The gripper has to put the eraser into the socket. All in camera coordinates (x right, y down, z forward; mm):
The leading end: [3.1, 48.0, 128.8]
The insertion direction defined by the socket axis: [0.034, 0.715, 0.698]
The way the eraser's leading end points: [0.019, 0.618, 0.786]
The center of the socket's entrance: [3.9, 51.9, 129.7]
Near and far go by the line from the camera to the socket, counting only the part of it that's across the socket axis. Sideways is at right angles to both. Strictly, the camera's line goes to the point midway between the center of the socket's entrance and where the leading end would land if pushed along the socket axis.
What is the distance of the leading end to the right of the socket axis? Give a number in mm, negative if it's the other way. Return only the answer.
-0.6
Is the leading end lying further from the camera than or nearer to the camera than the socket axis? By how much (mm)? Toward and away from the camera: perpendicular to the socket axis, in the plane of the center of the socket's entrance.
further, 2.1 mm
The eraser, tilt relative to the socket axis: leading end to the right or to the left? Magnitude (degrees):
left, 1°
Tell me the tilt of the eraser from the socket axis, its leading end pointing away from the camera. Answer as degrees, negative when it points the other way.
8
